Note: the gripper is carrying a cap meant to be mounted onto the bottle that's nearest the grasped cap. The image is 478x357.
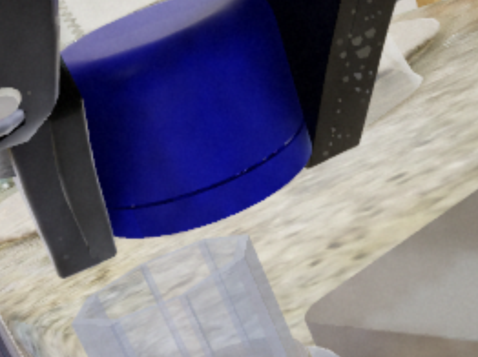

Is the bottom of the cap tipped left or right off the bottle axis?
Left
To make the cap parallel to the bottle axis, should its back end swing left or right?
Left
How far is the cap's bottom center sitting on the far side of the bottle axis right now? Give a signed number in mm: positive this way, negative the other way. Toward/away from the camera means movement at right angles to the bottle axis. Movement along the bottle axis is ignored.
10.1
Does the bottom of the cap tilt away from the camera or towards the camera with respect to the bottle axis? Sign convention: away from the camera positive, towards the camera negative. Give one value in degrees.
10
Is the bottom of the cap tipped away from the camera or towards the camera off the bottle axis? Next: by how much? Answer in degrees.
Away, 10°
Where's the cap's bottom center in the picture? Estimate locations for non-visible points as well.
x=200, y=182
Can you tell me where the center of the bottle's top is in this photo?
x=160, y=278
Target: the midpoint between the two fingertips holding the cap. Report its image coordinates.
x=177, y=145
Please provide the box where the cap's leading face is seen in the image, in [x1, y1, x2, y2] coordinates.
[93, 131, 312, 240]
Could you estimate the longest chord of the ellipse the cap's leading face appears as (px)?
230 px
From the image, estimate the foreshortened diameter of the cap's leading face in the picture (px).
79 px
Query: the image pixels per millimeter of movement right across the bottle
8.3
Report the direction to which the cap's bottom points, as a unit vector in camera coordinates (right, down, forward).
[0.33, 0.82, 0.47]
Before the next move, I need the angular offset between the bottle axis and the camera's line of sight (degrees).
76°
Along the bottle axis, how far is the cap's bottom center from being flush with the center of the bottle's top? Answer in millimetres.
6.8 mm
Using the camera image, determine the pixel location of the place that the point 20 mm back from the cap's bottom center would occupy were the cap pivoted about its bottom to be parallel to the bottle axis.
x=134, y=31
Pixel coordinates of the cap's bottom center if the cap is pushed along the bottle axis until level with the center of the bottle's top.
x=221, y=230
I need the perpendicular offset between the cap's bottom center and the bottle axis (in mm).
13.8 mm
